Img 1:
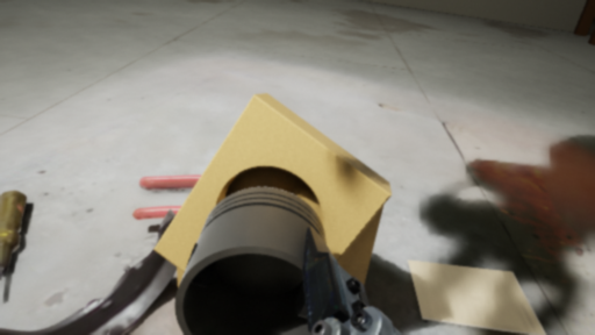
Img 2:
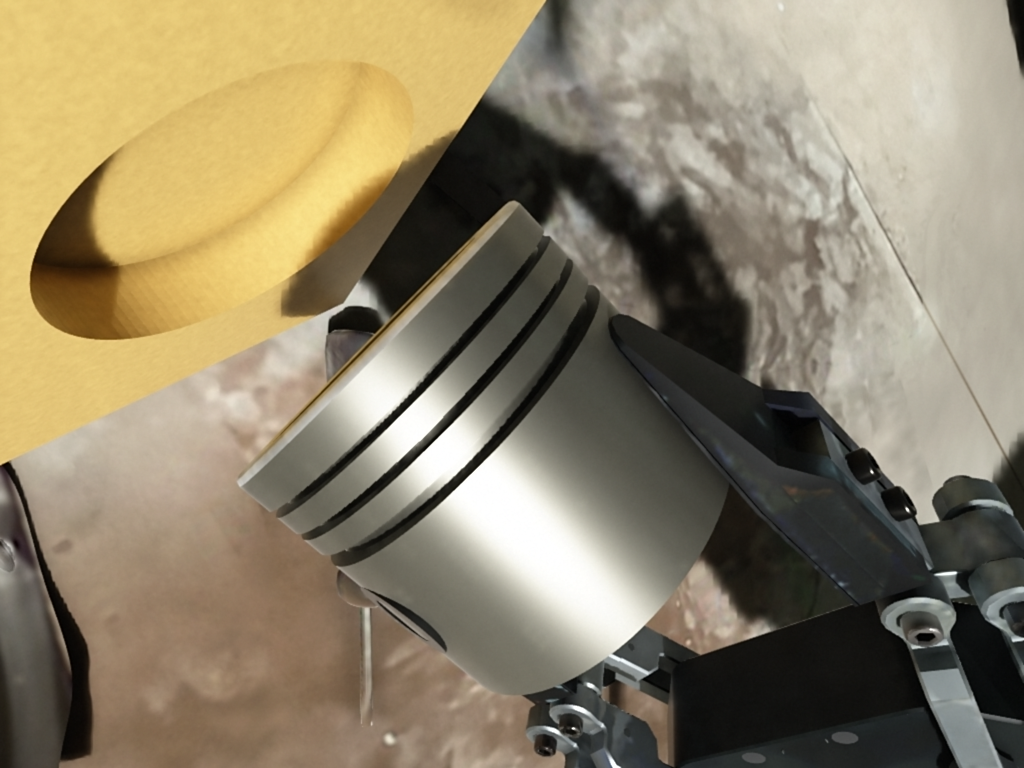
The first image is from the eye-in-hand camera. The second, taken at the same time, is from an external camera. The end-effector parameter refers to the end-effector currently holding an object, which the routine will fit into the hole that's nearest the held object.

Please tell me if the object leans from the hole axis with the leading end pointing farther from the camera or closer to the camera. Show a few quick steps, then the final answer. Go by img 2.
If it were straight, the object would be seen about 79° from end-on
It's seen about 91° from end-on
Its rear end leans 91 - 79 = 12° farther from the camera, so its leading end points closer to the camera
=> Closer
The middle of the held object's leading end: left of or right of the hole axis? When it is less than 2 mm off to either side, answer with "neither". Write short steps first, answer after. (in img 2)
Leading end at (377, 334), hole at (251, 218)
Gap along the axis ≈ 25.9 mm
Pushed straight in, it lands at (279, 206)
Its miss has a component of 29.8 px right
Scale that way ≈ 6.37 px/mm
Offset = 29.8 / 6.37 = 4.7 mm
=> Right
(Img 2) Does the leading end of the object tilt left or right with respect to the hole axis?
Left
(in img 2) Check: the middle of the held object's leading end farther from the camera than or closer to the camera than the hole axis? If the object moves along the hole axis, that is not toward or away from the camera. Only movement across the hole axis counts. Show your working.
Img 2: leading end at (377, 334), hole at (251, 218)
Img 1: leading end at (264, 241), hole at (267, 220)
Let g be the gap along the axis, d the offset away from img 2's camera, and s the offset to the right in img 2
s ≈ 4.7 mm
In img 2 it looks 24.2 mm out along the axis: 0.91 g + 0.41 d - 0.01 s = 24.2
In img 1 it looks 9.2 mm out along the axis: 0.4 g + 0.76 d - 0.51 s = 9.2
Solving: g = 25.9 mm, d = 1.6 mm
=> Farther
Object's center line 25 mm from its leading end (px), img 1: (259, 272)
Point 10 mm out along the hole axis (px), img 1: (263, 226)
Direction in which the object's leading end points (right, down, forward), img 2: [-0.69, -0.69, -0.22]
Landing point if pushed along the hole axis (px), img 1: (275, 224)
